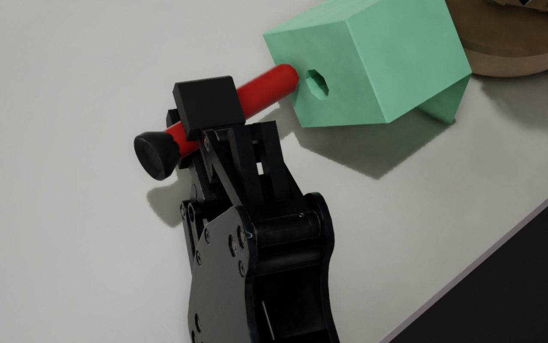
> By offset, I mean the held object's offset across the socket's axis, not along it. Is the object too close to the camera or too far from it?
Too far
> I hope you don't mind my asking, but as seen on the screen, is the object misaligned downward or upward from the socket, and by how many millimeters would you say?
Upward, 7.2 mm
